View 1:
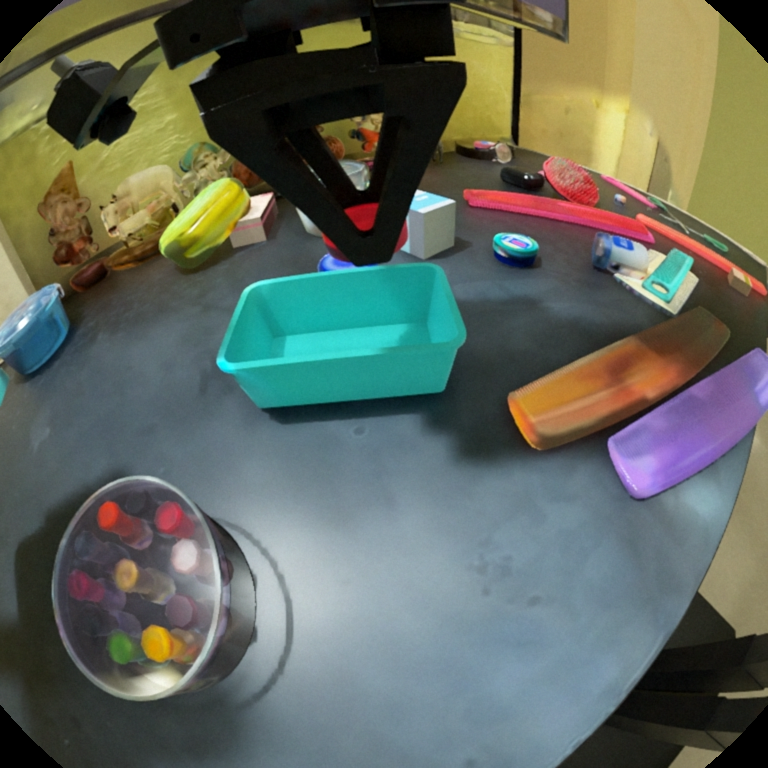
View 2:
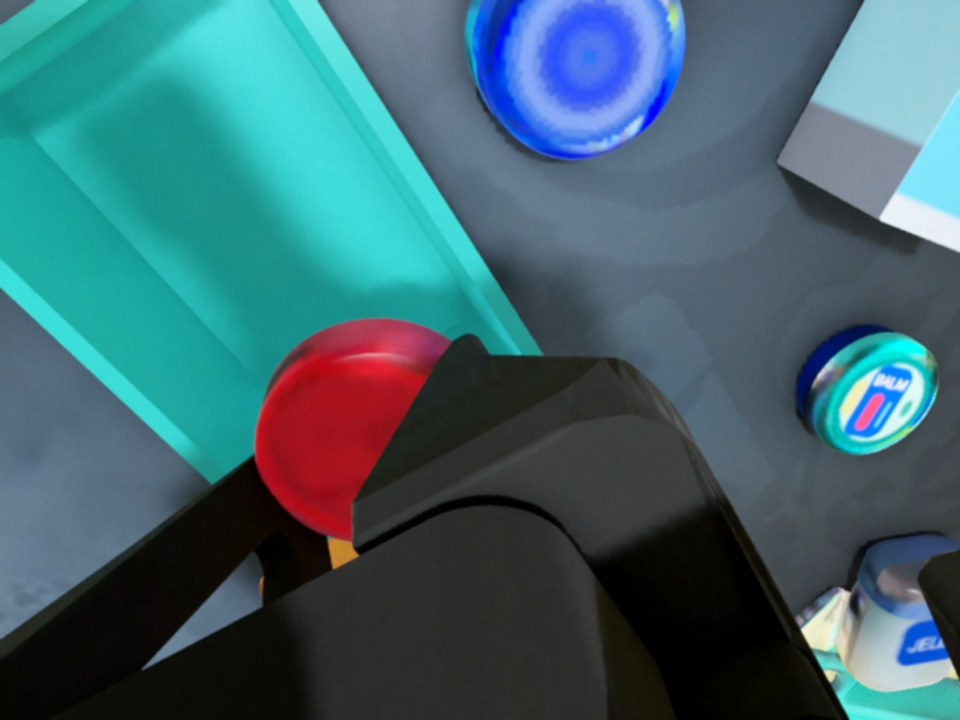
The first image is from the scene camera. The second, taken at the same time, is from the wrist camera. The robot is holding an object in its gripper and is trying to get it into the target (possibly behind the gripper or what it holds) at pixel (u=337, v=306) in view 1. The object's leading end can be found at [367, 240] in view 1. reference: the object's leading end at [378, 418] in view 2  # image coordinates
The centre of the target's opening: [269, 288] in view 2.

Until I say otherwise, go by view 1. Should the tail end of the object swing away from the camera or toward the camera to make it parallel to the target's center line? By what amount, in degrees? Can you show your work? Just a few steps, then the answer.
If it were straight, the object would be seen about 65° from end-on
It's seen about 59° from end-on
Its tail end leans 65 - 59 = 6° toward the camera, so its leading end points away from the camera
Answer: away, 6°
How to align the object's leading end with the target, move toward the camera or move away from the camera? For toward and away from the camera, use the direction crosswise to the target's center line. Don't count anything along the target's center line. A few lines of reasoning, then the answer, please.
View 1: leading end at [367, 240], target at [337, 306]
View 2: leading end at [378, 418], target at [269, 288]
Let g be the gap along the axis, d the offset away from view 1's camera, and s the offset to the right in view 1
s ≈ 17.3 mm
In view 1 it looks 26.2 mm out along the axis: 0.82 g + 0.57 d - 0.04 s = 26.2
In view 2 it looks 20.4 mm out along the axis: 0.42 g - 0.58 d + 0.7 s = 20.4
Solving: g = 28.4 mm, d = 6.3 mm
Answer: toward
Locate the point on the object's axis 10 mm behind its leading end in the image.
[363, 220]
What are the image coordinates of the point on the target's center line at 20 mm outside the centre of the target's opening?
[330, 269]
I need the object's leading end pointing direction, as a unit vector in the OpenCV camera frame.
[0.14, 0.56, 0.81]
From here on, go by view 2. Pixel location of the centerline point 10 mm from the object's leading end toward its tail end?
[378, 456]
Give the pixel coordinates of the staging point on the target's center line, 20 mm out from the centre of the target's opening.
[271, 342]
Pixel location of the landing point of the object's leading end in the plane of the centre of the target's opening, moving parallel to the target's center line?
[359, 333]
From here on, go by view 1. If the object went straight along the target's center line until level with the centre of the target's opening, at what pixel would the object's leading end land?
[373, 294]
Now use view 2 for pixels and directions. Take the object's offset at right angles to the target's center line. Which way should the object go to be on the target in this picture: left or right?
left
